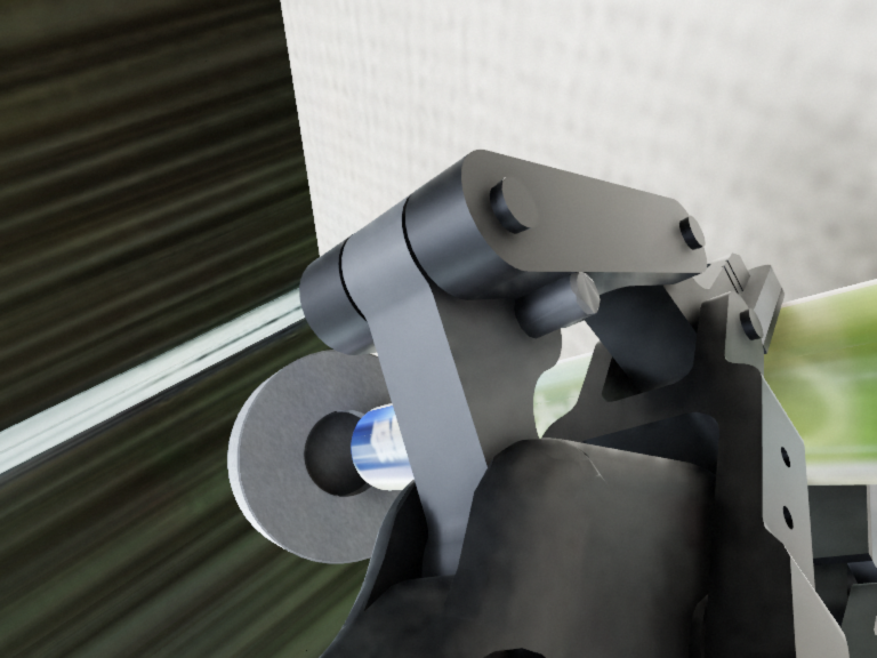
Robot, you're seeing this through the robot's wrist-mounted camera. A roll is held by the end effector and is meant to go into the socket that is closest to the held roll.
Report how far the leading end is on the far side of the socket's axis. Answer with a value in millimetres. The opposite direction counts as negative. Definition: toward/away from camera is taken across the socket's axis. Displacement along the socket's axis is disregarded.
18
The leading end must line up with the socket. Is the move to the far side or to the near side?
Near side
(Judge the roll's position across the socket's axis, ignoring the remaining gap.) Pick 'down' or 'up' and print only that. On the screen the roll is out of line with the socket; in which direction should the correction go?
down
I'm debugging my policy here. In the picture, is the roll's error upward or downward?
Upward
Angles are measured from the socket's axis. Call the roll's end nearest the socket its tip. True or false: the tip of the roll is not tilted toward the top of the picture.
True
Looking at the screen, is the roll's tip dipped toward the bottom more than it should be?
Yes
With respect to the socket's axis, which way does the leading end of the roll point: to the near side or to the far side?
Near side
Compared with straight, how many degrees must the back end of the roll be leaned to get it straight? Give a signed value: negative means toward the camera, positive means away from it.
-7°
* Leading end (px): (387, 447)
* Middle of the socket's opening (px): (346, 452)
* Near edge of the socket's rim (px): (304, 455)
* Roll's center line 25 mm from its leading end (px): (414, 443)
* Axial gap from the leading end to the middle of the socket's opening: 5 mm
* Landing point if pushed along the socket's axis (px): (383, 447)
